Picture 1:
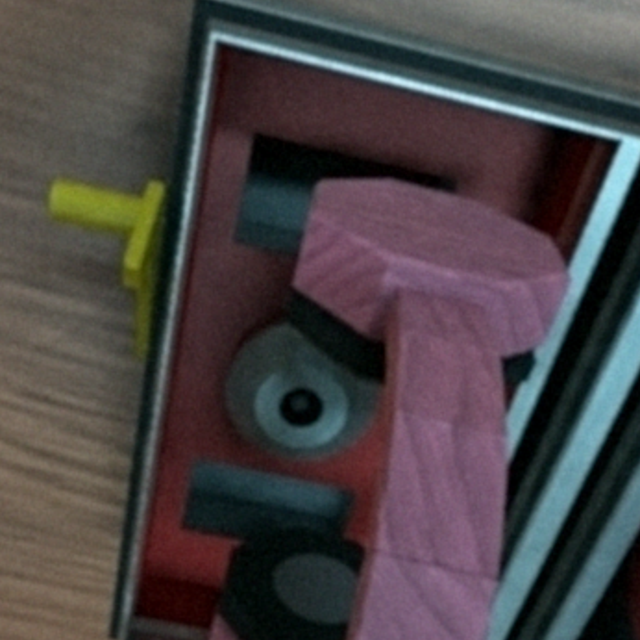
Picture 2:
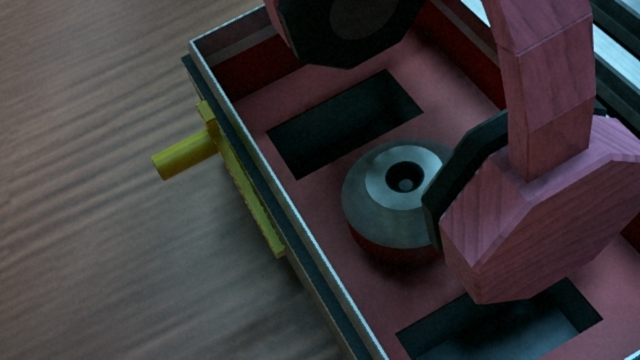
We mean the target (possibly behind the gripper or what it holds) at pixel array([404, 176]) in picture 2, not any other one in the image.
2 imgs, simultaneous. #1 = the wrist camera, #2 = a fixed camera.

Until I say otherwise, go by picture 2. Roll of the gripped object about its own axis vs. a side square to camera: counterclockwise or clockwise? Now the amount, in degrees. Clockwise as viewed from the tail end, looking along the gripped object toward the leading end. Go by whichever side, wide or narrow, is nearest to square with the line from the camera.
25° counterclockwise
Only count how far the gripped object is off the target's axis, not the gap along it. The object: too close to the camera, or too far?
Too far
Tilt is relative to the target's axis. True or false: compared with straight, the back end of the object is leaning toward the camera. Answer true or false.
true
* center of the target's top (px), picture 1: x=301, y=408
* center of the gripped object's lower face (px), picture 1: x=358, y=422
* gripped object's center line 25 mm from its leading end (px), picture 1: x=356, y=485
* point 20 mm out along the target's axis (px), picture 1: x=299, y=451
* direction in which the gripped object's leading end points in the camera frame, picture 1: [0.09, -0.56, 0.82]
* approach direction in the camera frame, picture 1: [0.04, -0.53, 0.85]
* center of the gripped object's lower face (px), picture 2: x=435, y=129
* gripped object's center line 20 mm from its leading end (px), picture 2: x=428, y=82
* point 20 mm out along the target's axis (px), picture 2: x=396, y=130
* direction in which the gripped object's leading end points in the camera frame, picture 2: [0.22, 0.53, 0.82]
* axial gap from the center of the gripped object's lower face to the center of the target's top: 8 mm
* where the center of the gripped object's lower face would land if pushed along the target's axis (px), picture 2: x=437, y=146
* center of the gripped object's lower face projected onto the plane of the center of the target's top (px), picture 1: x=357, y=406
